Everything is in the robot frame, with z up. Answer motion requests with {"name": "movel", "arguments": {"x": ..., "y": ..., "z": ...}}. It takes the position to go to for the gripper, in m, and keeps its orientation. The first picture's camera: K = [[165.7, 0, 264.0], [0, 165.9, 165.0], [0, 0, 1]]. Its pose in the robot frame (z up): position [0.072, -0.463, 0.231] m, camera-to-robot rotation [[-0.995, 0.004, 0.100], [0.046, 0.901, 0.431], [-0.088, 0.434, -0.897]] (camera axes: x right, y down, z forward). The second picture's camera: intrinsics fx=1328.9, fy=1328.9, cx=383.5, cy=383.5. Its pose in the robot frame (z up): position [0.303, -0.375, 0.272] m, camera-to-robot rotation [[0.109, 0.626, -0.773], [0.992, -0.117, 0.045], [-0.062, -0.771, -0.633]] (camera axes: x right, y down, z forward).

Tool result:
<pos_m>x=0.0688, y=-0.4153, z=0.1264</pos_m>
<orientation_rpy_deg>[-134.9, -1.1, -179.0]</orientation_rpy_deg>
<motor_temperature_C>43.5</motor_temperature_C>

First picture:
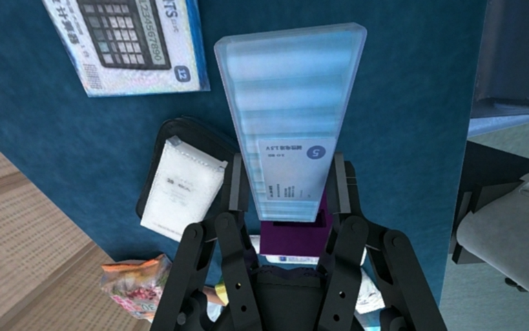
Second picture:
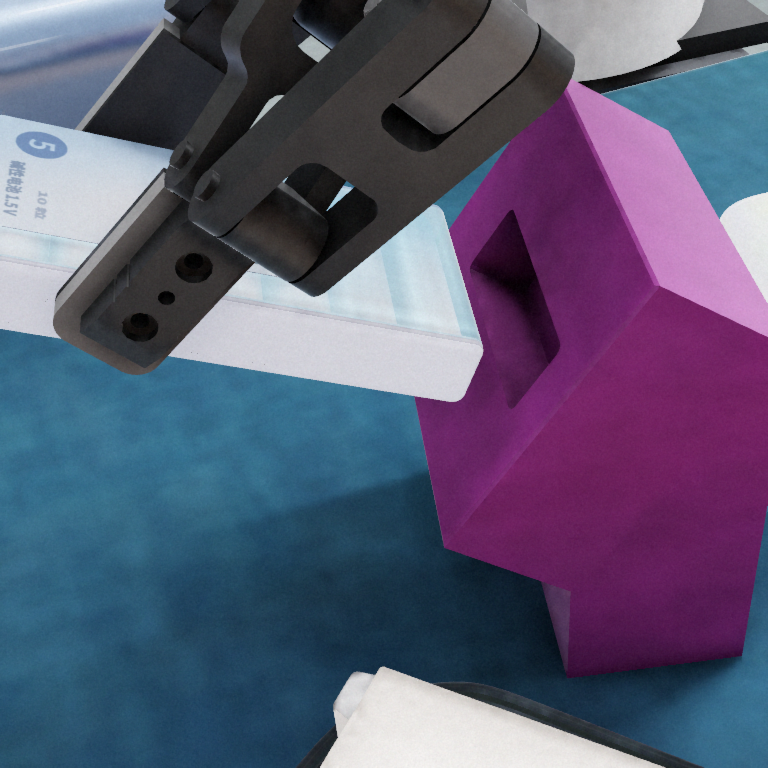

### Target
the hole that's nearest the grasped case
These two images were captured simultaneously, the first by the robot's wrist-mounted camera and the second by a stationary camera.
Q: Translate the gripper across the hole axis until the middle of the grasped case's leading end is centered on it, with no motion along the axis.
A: {"name": "movel", "arguments": {"x": 0.0549, "y": -0.4165, "z": 0.1246}}

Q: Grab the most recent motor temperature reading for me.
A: 43.5 C
